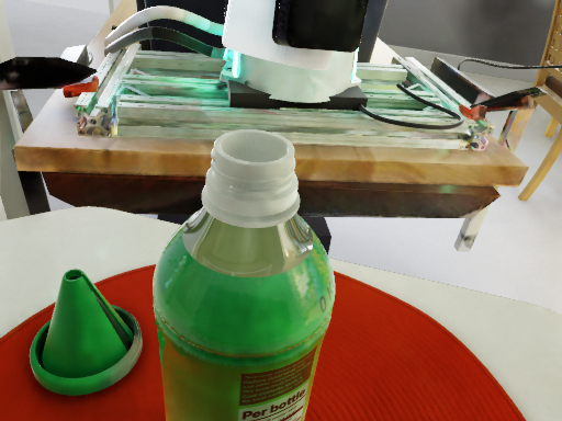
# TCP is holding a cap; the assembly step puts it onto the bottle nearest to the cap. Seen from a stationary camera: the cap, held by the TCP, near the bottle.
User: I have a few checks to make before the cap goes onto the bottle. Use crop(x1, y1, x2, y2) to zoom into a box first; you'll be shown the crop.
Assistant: crop(160, 0, 370, 210)
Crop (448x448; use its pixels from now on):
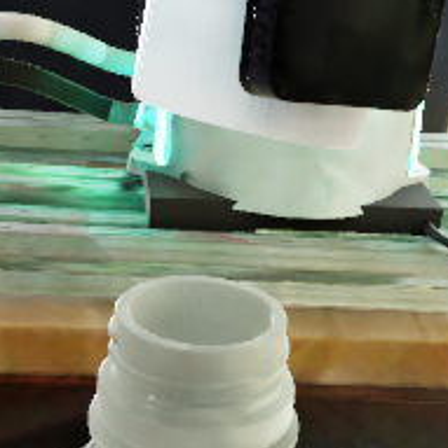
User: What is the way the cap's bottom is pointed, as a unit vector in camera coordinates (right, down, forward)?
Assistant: [-0.22, 0.90, 0.37]
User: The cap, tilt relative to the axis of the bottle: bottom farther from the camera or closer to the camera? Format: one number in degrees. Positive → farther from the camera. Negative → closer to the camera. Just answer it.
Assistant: -11
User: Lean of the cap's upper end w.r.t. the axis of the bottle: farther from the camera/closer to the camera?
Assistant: Farther
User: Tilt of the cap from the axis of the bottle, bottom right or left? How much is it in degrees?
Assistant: Left, 7°
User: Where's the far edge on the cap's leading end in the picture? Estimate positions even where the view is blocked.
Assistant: (242, 113)
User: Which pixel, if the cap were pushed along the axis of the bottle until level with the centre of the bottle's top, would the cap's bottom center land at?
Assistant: (229, 314)
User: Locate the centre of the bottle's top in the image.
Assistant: (201, 310)
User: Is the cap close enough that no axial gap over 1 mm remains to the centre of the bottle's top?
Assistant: No
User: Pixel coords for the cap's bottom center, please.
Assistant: (246, 122)
